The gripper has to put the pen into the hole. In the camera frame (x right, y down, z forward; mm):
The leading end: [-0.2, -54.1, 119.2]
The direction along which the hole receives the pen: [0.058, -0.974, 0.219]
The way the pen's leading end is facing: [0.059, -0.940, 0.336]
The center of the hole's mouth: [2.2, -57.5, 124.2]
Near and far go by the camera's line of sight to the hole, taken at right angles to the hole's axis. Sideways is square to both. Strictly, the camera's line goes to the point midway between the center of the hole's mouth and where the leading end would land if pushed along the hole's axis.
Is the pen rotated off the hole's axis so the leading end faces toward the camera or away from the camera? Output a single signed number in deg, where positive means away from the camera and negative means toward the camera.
+7

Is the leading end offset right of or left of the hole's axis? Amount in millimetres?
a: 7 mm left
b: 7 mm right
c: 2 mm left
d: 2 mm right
c

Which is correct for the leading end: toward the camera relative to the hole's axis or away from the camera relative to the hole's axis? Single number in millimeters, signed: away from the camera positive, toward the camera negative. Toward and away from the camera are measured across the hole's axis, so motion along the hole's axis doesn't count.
-4
